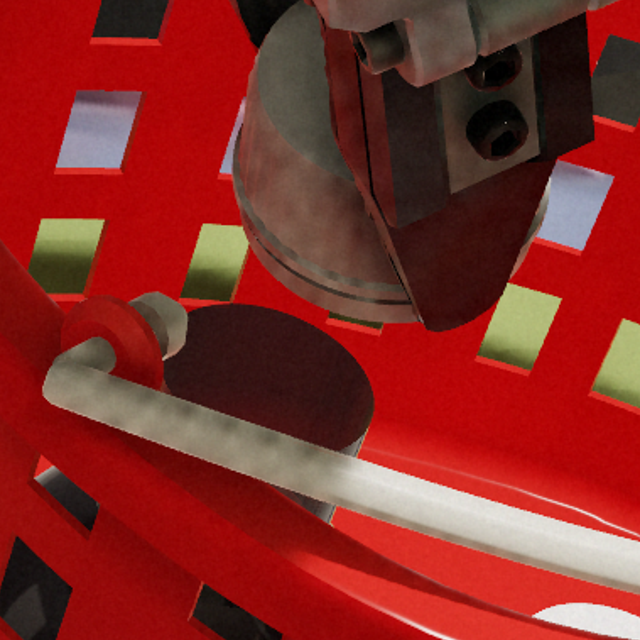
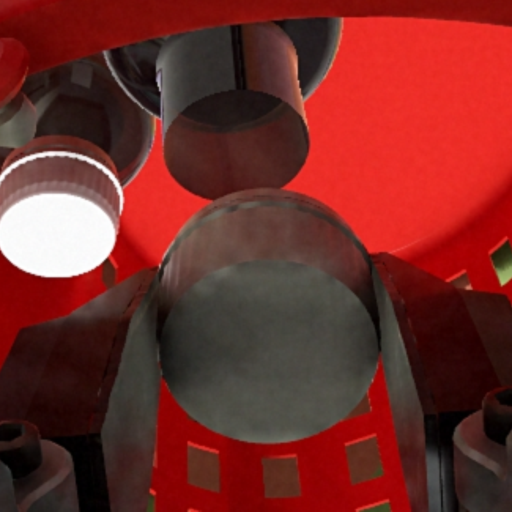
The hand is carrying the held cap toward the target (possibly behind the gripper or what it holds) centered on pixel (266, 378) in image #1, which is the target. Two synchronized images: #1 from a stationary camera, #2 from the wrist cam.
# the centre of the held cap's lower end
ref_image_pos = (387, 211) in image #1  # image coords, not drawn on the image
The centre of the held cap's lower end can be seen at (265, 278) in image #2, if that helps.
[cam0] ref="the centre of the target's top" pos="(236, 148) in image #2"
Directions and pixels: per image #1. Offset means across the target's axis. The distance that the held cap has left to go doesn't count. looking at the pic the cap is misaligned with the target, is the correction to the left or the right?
to the left

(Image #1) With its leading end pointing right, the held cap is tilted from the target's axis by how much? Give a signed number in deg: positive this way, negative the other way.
+9

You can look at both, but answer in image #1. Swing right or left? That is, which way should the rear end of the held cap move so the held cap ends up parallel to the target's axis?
Right

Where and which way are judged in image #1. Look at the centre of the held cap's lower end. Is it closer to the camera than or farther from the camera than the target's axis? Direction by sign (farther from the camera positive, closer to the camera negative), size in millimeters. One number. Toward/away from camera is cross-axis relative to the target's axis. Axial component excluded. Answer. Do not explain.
+7.0

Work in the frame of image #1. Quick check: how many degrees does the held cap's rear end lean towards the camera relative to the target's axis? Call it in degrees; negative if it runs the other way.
+13
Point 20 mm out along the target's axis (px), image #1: (326, 222)
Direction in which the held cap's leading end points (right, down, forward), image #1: [-0.12, 0.67, 0.74]
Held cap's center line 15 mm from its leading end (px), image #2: (268, 338)
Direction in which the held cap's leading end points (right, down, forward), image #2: [0.01, -0.40, 0.92]
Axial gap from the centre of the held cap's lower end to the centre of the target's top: 18.7 mm
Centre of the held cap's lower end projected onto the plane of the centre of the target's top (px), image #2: (253, 188)
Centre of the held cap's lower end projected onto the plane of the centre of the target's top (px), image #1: (330, 355)

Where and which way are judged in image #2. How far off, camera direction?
8.4 mm too far from the camera.
